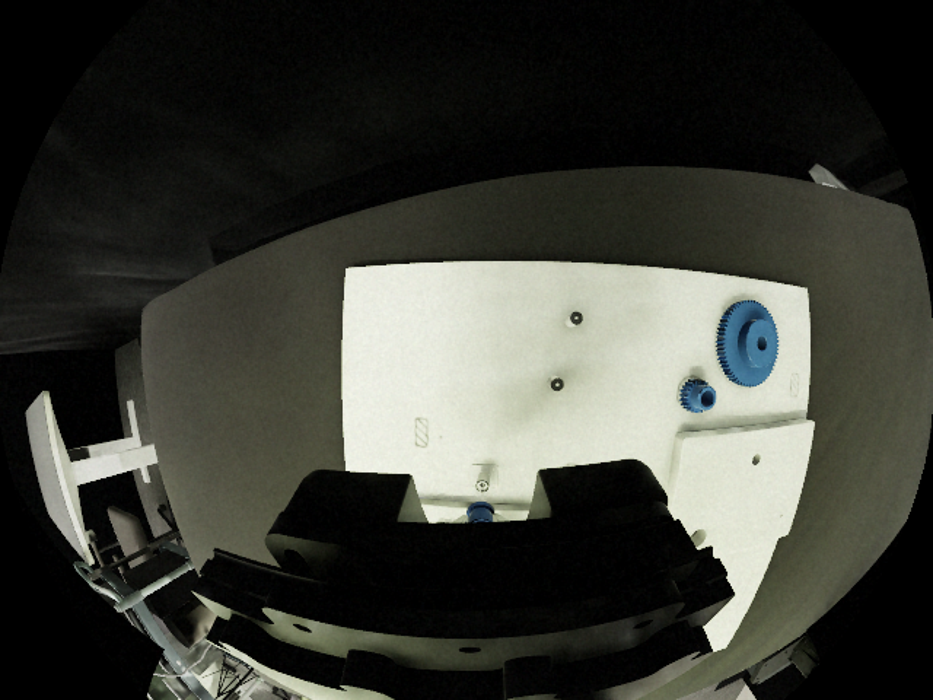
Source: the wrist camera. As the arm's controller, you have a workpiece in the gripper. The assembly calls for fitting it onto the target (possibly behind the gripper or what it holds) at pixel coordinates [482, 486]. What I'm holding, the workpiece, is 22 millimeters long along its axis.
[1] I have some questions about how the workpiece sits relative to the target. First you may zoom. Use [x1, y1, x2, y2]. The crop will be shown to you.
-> [410, 430, 560, 580]
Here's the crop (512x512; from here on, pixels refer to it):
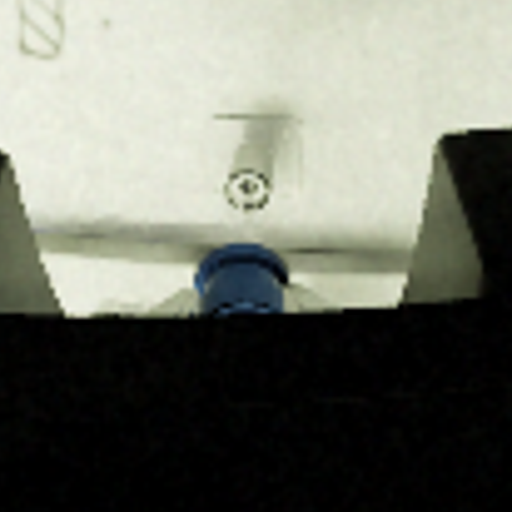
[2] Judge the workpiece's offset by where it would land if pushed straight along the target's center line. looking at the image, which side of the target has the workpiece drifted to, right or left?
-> right
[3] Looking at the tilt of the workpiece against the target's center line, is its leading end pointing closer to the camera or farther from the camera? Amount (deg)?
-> Hard to tell from this view: somewhere between 27.0 degrees closer and 2.0 degrees farther. A closer look or another angle would help.
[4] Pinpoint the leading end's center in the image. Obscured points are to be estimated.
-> x=242, y=278
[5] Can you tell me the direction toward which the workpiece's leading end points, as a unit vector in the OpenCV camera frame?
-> [0.02, -0.13, 0.99]
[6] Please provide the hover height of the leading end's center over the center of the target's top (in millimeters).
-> 34 mm
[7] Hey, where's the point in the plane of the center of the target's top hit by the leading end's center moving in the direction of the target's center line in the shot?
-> x=259, y=193
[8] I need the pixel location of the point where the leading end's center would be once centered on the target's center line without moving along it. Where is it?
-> x=227, y=277
